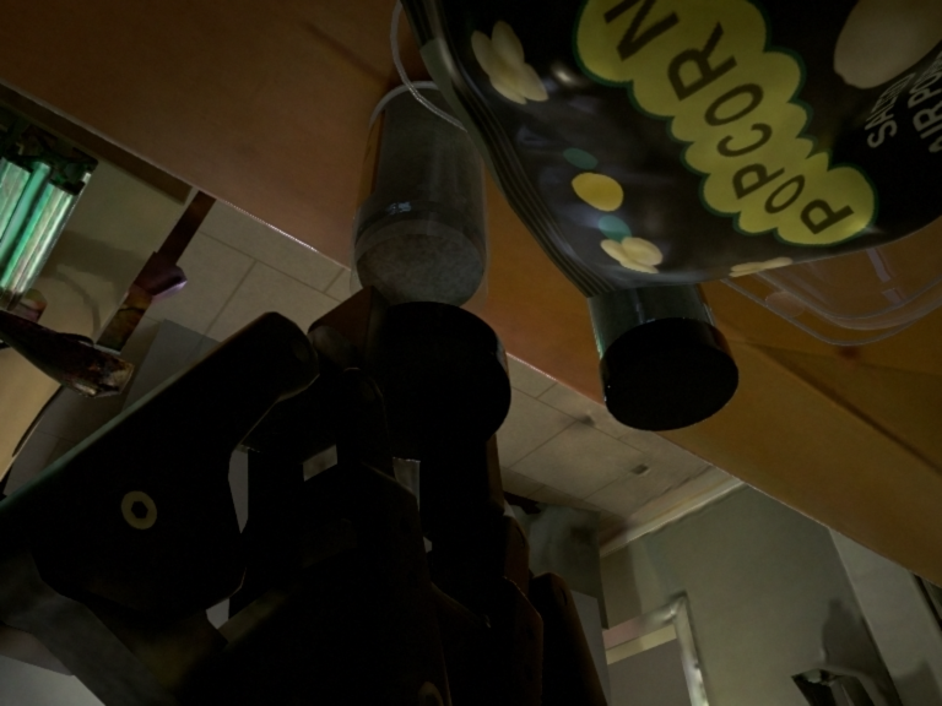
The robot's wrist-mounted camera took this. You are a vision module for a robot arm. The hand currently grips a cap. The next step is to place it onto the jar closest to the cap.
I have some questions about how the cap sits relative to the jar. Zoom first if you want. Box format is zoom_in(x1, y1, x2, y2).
zoom_in(280, 160, 650, 530)
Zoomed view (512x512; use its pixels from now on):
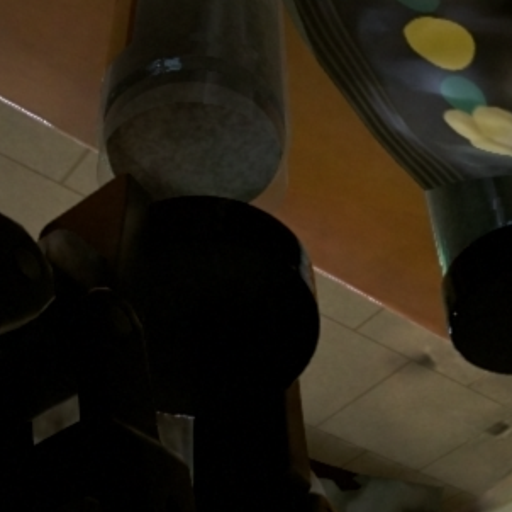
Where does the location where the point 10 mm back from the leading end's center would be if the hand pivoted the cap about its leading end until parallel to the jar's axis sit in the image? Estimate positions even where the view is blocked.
[198, 330]
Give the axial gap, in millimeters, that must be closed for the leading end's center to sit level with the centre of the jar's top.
32 mm
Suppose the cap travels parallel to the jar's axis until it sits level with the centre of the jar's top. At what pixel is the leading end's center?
[203, 179]
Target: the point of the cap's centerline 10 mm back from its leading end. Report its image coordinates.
[199, 325]
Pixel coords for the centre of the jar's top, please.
[194, 154]
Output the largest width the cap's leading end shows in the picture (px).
232
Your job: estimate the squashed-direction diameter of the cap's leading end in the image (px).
178
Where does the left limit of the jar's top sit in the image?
[106, 150]
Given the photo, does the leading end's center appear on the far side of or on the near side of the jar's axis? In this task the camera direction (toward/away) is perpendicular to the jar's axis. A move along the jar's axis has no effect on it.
far side
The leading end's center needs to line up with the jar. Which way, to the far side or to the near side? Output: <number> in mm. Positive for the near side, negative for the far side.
+7
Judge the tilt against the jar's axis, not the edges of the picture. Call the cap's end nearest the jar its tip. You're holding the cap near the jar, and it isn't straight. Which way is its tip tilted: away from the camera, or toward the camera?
away
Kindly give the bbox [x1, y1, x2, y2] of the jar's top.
[107, 82, 279, 217]
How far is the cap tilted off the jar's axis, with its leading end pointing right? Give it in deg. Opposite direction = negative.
-0.9
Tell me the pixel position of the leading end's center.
[199, 290]
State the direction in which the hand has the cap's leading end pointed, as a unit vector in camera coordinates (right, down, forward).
[-0.05, -0.62, 0.78]
